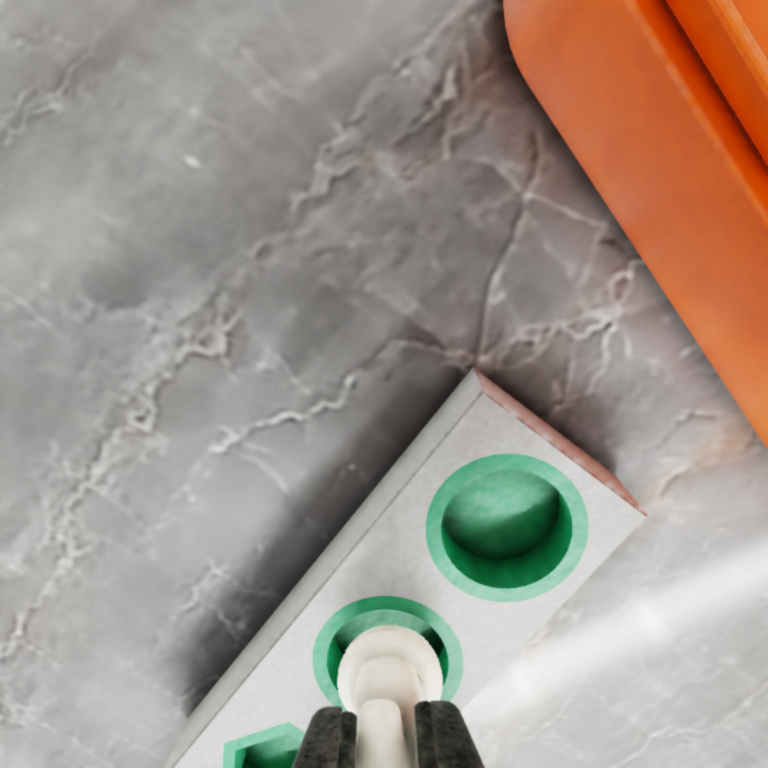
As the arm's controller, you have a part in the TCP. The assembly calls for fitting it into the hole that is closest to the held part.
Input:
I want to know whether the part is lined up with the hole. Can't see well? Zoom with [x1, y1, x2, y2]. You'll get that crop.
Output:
[250, 408, 610, 768]
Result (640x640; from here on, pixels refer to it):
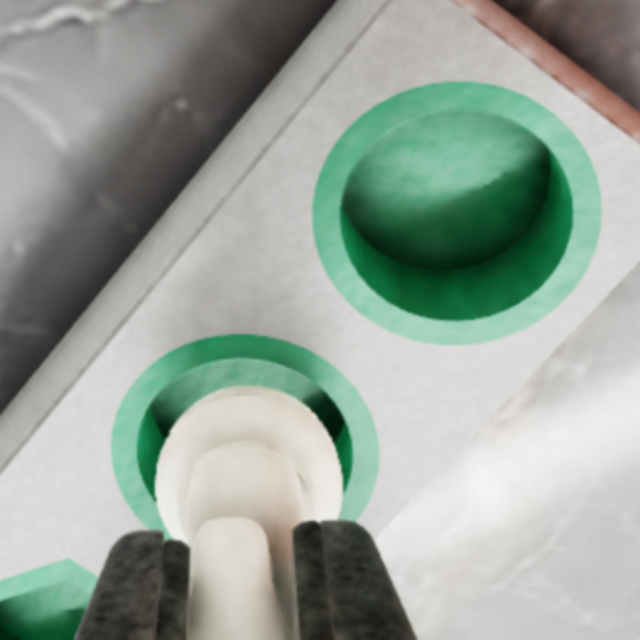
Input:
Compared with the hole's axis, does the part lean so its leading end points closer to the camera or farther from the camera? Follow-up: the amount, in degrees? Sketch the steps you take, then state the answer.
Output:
If it were straight, the part would be seen about 38° from end-on
It's seen about 34° from end-on
Its tail end leans 38 - 34 = 4° closer to the camera, so its leading end points farther from the camera
So: 4° farther
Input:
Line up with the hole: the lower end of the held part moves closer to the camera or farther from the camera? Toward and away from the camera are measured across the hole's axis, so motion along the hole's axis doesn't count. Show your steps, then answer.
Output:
Leading end at (250, 460), hole at (244, 454)
Gap along the axis ≈ 7.4 mm
Pushed straight in, it lands at (253, 414)
Its miss has a component of 40.2 px closer to the camera
Scale that way ≈ 8.03 px/mm
Offset = 40.2 / 8.03 = 5.0 mm
So: farther
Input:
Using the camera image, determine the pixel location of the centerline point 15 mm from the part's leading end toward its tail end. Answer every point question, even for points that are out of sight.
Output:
(244, 563)
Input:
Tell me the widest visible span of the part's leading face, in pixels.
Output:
175
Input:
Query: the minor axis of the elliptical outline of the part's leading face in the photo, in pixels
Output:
158
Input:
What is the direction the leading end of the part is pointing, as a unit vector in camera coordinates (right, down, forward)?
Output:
[0.04, -0.16, 0.99]
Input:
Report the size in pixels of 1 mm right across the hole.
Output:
9.2
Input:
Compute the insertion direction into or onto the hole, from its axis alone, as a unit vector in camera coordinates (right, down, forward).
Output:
[0.05, -0.23, 0.97]
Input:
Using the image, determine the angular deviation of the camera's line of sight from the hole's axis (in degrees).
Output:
37
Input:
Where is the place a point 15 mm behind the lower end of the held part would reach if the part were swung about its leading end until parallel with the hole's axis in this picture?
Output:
(243, 573)
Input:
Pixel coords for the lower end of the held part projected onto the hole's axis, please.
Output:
(241, 502)
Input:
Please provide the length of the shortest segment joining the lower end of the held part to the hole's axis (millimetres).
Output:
5.1
